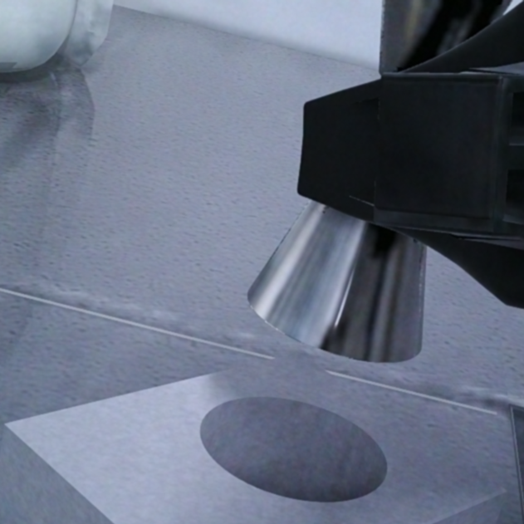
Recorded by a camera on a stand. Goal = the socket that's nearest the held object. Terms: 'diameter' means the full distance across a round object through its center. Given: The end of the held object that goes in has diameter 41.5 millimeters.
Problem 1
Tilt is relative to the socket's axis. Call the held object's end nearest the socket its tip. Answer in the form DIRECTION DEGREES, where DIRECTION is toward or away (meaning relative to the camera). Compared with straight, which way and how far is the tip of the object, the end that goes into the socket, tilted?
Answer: toward 3
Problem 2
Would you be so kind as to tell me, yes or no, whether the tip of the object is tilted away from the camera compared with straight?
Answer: No
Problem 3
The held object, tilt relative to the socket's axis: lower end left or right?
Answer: Left
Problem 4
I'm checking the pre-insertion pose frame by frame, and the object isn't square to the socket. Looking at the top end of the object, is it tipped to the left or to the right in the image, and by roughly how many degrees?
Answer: To the right, about 4°
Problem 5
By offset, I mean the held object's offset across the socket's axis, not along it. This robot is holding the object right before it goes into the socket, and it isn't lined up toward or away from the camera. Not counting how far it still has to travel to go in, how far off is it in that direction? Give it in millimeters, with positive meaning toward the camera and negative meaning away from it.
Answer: -10.9 mm
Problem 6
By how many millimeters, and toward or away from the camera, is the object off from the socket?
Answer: 10.9 mm away from the camera.
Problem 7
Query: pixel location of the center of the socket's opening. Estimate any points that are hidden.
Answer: (294, 446)
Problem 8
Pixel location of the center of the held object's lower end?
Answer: (334, 319)
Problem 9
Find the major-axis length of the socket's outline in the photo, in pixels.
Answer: 192 px
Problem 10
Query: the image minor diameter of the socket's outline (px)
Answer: 96 px
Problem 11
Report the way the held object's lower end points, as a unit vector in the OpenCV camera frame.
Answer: [-0.28, 0.89, 0.36]
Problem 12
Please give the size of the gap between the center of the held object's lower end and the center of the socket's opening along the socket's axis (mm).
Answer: 28.3 mm
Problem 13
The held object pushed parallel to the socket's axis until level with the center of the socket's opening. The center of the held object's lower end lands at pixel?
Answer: (306, 425)
